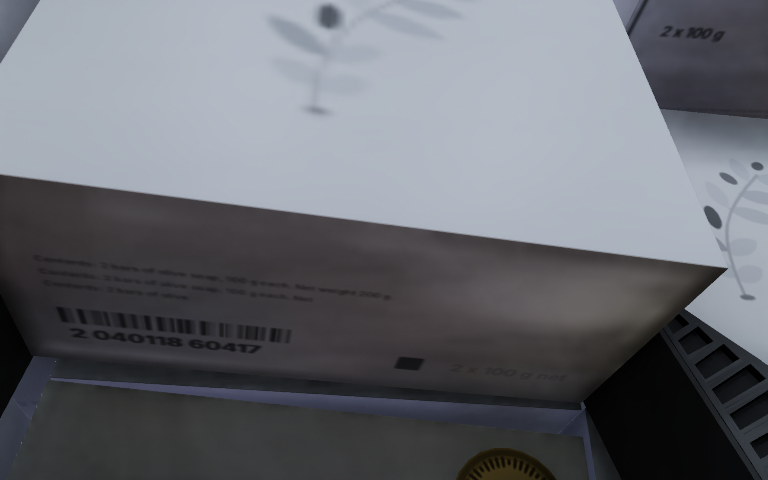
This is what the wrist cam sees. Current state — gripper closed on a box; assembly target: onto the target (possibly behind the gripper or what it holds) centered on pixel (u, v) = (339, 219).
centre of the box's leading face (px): (336,205)
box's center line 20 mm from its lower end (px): (350,141)
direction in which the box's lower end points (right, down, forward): [-0.20, 0.61, 0.77]
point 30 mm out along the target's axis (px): (352,123)
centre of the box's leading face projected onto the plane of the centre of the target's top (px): (334,218)

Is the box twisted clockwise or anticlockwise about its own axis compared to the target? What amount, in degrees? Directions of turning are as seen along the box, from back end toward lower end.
0 degrees

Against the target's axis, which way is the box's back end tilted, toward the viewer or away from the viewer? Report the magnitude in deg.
1 degree away
